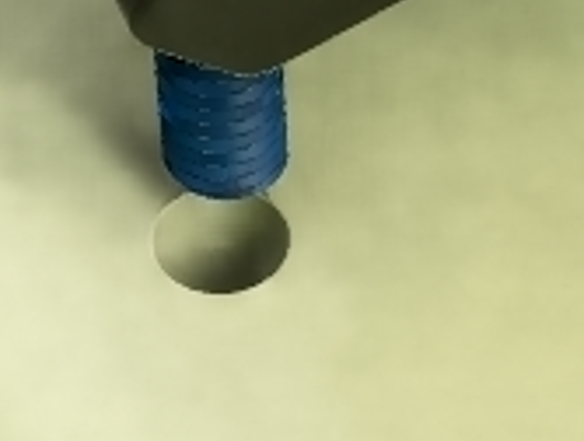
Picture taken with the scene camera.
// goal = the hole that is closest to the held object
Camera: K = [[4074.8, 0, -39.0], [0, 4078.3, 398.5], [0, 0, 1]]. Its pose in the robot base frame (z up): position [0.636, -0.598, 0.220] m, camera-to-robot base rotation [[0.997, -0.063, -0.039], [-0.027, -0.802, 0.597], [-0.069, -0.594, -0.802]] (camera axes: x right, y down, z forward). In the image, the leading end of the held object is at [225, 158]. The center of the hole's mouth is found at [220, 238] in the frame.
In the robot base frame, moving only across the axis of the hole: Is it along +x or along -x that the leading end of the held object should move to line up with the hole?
-x

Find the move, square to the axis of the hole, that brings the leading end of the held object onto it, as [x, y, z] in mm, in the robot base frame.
[-0.7, -4.0, 0.0]

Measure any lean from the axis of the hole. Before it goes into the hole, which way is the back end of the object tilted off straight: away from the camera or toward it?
The back end is tilted 5° away from the camera.

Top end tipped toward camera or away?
away

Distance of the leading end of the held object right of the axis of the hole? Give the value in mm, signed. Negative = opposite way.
0

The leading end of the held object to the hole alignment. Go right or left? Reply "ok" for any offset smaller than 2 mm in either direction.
ok

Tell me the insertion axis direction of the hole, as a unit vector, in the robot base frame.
[0.00, 0.00, -1.00]

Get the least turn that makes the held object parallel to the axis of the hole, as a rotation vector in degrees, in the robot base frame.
[5, 2, 0]

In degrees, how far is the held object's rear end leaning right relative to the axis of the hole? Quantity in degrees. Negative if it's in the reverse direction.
-2

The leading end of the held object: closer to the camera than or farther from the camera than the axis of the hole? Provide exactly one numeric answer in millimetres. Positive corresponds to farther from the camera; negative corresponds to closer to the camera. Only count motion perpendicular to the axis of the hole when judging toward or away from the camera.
+4
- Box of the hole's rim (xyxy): [154, 186, 286, 291]
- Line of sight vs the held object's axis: 44°
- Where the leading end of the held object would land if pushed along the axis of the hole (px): [226, 191]
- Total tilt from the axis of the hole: 5°
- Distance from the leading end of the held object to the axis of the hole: 4 mm
